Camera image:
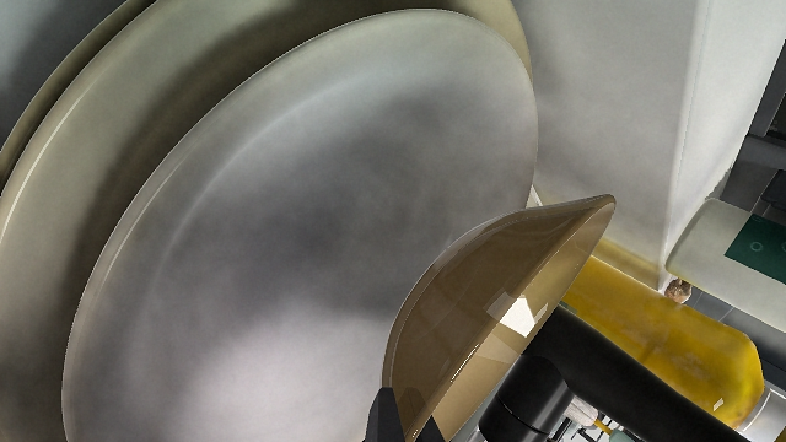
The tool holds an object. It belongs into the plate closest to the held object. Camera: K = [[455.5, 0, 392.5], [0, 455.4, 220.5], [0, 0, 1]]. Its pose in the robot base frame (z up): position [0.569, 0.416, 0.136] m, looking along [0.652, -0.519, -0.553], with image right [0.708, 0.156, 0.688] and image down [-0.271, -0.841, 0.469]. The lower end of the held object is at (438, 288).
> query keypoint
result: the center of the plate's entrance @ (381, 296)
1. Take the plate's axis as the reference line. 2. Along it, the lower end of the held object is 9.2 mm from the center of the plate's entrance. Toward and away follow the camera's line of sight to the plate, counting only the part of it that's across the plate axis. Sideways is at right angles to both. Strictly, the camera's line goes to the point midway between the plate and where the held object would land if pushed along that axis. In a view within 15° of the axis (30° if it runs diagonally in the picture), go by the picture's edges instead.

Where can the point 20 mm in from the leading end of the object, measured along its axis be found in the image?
(481, 322)
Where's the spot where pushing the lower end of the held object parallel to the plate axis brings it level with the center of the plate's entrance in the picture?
(420, 275)
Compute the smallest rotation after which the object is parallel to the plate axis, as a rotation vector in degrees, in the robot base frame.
[-7, -4, 0]
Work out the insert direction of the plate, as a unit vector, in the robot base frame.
[0.00, 0.00, -1.00]
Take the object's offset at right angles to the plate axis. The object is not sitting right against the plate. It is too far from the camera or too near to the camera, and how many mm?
Too far from the camera, by 14 mm.
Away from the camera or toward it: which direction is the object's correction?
Toward the camera.
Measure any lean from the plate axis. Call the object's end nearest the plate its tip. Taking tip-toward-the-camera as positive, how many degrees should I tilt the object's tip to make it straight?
-8 degrees
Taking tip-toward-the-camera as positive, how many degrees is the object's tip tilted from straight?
8 degrees
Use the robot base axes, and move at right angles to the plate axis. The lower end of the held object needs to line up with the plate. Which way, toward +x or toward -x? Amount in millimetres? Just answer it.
21 mm -x
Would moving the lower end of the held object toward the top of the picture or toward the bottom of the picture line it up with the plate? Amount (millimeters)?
15 mm down
